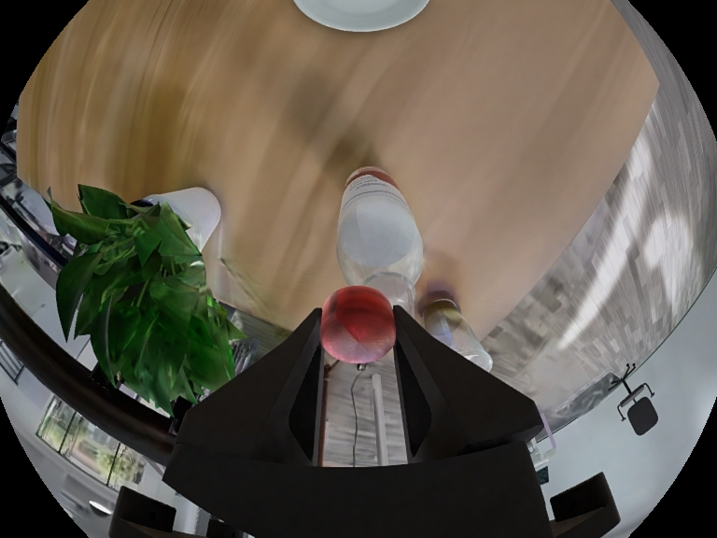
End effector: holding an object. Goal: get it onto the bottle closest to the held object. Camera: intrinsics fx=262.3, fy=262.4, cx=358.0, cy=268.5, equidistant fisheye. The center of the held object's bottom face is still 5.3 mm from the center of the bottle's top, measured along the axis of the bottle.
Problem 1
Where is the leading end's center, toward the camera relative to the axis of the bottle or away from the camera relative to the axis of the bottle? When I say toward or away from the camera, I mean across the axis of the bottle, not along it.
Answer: Toward

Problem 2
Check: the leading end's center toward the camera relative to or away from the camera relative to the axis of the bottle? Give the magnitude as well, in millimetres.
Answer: Toward, 7.9 mm

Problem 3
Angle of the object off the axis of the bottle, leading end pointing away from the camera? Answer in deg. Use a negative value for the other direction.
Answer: 0
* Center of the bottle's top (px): (388, 315)
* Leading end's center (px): (357, 314)
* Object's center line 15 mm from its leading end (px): (358, 338)
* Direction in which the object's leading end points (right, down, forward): [-0.03, -0.54, 0.84]
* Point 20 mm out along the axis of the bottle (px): (393, 347)
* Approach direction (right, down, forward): [-0.01, -0.55, 0.84]
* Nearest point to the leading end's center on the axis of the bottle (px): (389, 323)
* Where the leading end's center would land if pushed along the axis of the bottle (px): (357, 306)
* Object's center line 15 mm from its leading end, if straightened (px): (357, 338)
